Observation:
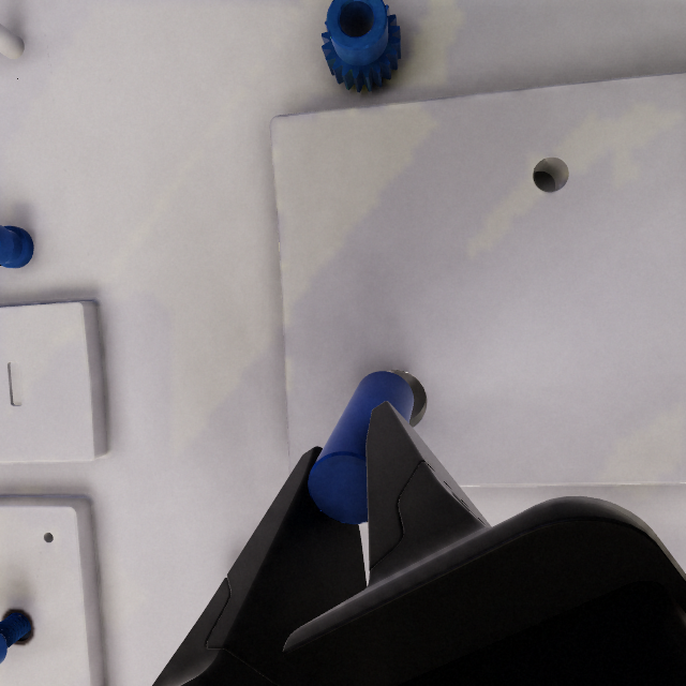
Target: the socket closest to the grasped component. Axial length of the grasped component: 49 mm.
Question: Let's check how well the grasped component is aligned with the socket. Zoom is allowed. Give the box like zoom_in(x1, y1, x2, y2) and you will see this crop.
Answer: zoom_in(320, 330, 500, 510)
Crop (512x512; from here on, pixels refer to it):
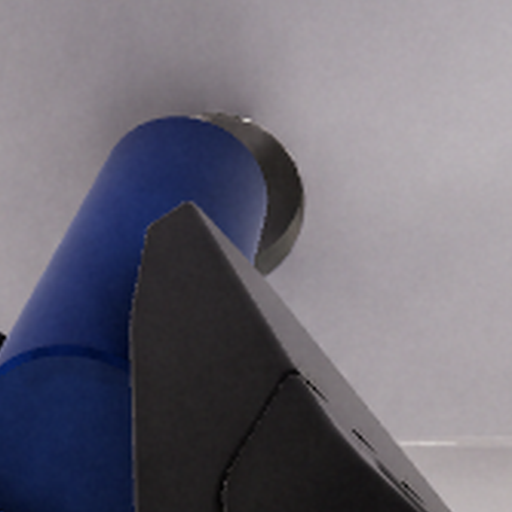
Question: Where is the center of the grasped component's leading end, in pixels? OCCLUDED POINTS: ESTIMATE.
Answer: (184, 191)
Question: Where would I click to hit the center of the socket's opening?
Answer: (213, 203)
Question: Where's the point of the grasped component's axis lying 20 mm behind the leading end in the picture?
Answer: (150, 275)
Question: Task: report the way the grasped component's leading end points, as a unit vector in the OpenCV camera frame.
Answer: [0.22, -0.26, 0.94]
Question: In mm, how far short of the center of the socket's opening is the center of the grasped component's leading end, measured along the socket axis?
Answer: Unclear when looking along the axis: about 0 to 15 mm. A look from the side would help.
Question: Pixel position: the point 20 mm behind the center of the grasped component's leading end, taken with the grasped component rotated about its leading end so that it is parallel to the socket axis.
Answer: (168, 228)
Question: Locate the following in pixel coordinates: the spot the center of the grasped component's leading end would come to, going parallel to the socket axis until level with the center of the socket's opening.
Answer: (185, 187)
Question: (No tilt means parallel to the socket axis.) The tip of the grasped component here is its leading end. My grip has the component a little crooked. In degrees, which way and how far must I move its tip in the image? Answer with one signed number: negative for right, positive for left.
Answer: 4°
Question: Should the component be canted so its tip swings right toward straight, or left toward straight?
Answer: Left
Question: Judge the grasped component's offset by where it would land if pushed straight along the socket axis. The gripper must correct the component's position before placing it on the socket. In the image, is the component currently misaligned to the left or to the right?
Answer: To the left
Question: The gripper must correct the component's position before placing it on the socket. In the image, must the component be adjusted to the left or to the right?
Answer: To the right
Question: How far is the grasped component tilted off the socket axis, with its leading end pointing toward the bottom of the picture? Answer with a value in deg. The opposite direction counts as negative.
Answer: -12
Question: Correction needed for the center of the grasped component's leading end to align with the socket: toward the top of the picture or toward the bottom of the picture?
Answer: Down
